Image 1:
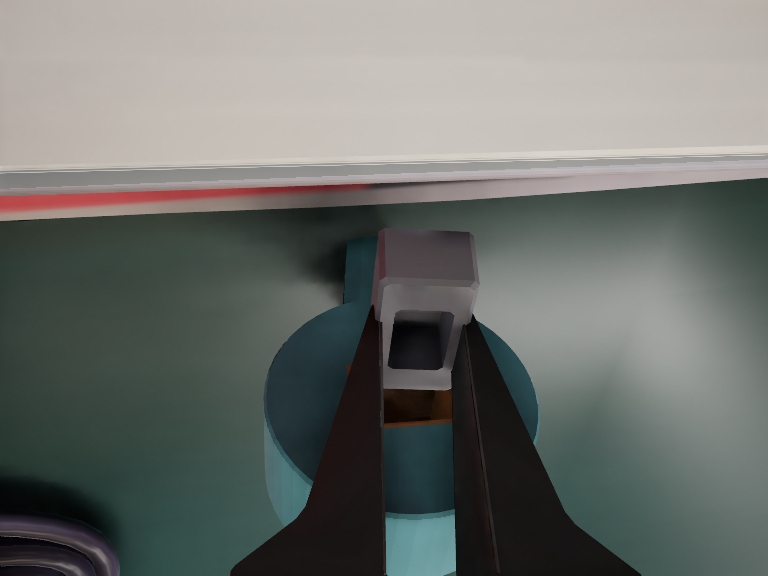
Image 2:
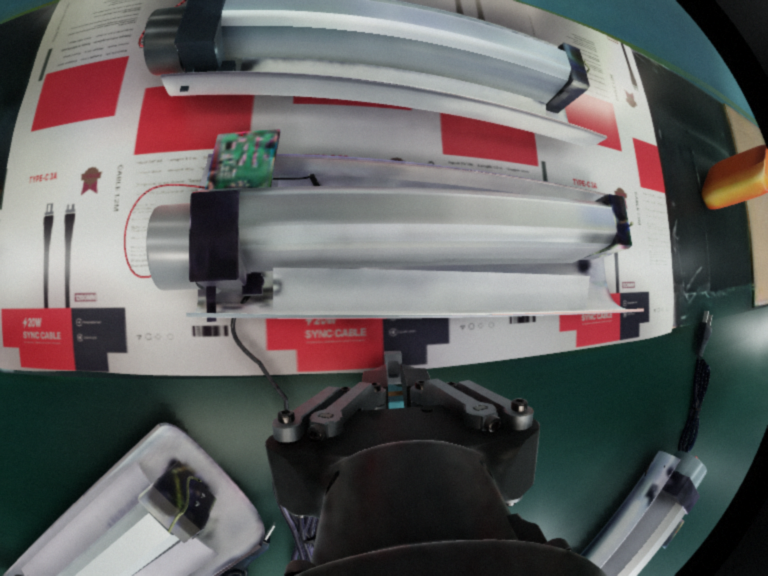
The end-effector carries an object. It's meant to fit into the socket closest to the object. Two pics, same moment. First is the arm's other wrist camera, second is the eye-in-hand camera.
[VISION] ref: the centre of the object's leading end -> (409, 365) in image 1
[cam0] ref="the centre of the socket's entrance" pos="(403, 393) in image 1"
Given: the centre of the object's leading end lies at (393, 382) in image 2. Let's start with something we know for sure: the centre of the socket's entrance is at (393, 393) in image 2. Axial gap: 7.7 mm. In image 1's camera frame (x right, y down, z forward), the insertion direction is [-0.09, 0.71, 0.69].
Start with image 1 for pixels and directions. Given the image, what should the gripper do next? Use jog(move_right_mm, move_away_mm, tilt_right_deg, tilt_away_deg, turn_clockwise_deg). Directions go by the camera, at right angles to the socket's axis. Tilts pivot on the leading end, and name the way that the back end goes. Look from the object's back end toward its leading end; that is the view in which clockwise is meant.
jog(-0.2, 1.9, 0, 4, -7)
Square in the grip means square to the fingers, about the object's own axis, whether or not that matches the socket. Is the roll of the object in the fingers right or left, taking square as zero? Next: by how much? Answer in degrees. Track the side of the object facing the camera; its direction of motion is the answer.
1° right
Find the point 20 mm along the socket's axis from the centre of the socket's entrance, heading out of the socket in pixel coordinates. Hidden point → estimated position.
(421, 282)
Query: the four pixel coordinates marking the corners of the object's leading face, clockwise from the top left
(366, 339), (449, 342), (453, 393), (367, 390)
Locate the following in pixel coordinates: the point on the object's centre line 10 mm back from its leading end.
(418, 313)
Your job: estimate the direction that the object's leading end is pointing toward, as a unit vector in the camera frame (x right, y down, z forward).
[-0.08, 0.66, 0.75]
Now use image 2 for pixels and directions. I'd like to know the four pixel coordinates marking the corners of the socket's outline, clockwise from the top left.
(383, 392), (401, 391), (404, 394), (385, 396)
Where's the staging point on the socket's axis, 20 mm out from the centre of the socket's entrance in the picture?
(393, 362)
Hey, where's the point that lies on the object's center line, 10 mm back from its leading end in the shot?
(393, 367)
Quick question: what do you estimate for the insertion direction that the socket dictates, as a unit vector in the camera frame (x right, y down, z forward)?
[0.03, 1.00, -0.01]
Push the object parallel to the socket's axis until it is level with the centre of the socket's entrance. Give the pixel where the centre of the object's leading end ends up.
(393, 394)
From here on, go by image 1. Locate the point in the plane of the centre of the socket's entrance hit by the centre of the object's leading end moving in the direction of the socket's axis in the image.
(402, 404)
